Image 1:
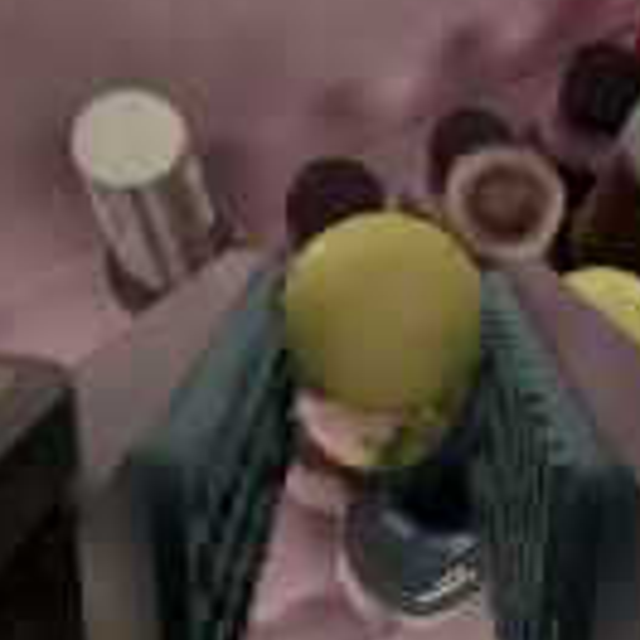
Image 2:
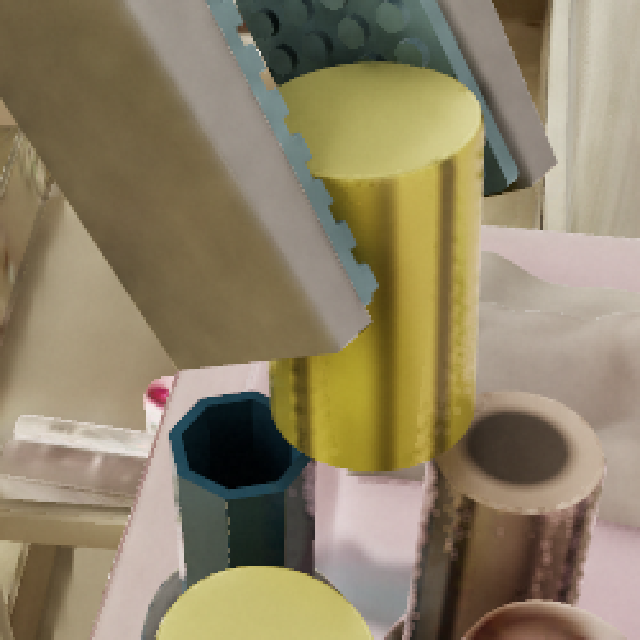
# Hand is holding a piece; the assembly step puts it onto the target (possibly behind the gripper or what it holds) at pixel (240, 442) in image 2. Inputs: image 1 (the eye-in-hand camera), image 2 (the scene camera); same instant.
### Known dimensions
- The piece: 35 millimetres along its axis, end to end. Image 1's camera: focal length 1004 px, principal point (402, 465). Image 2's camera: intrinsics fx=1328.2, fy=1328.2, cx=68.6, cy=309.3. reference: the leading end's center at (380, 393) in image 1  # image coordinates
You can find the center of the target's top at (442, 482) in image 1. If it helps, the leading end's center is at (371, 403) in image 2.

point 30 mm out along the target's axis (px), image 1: (468, 419)
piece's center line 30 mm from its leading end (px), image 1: (384, 325)
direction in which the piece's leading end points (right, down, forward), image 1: [-0.04, 0.16, 0.99]
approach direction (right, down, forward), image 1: [-0.05, 0.24, 0.97]
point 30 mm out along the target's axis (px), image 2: (233, 229)
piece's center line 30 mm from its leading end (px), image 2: (364, 162)
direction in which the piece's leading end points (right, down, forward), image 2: [0.16, 0.78, 0.61]
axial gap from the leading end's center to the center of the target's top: 5.8 mm
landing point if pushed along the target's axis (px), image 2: (369, 440)
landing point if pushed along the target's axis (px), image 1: (378, 406)
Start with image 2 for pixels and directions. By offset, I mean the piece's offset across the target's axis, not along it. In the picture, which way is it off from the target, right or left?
right
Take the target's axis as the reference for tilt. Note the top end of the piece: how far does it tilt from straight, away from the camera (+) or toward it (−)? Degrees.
3.6°
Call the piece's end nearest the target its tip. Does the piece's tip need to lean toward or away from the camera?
It needs to lean away from the camera.
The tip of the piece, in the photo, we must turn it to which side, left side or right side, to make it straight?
left
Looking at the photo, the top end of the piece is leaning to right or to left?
left
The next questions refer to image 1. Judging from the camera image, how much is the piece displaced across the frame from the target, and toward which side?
10.9 mm toward the left
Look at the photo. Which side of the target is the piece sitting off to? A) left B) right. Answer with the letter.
A
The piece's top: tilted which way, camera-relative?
Toward the camera.
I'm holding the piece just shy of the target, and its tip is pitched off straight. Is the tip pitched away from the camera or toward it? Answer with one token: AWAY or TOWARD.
AWAY
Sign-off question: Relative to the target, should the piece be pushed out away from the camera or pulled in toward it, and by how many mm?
In toward the camera, 8.5 mm
